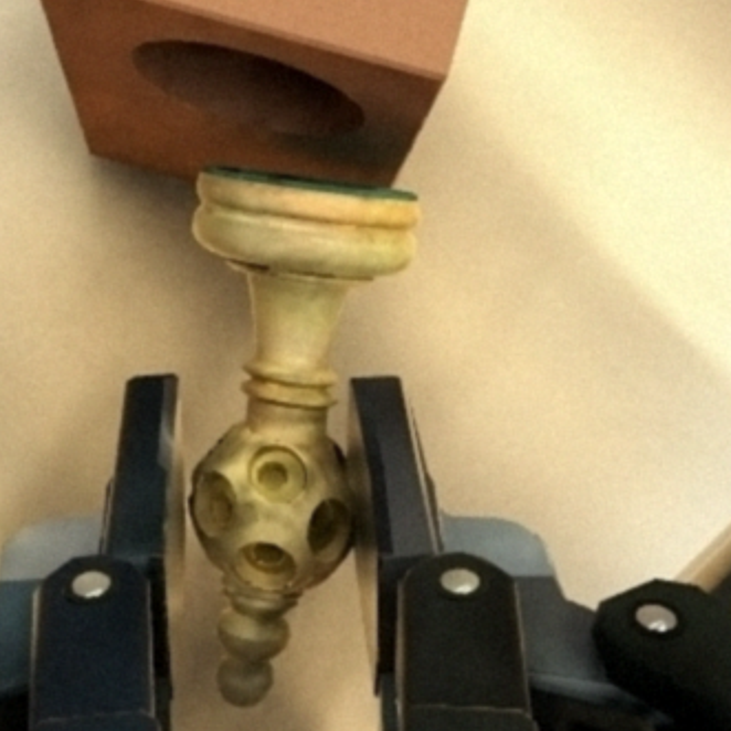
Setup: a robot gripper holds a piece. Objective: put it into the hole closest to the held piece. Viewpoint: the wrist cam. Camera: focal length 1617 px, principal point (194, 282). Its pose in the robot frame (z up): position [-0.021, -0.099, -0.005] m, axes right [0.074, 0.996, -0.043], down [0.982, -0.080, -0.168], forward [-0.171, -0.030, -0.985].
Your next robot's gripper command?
Tilt the piece's back end 9.0 deg to the left and 14.1 deg nearer to the camera, pivoting on its leading end. Move the piece 10.4 mm to the left and 11.8 mm nearer to the camera. Then guide it straight in.

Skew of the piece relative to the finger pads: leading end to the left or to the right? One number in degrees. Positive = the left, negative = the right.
-8.4

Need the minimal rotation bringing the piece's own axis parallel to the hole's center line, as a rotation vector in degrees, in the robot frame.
[-5, -14, -8]

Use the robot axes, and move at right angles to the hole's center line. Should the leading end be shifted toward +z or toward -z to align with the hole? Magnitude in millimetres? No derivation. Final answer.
+z, 12.4 mm
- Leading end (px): (310, 178)
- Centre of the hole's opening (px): (246, 90)
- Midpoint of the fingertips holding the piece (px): (266, 442)
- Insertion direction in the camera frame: [0.28, -0.95, 0.15]
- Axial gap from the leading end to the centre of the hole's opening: 5.2 mm
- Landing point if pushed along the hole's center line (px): (321, 138)
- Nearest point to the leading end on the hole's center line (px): (233, 132)
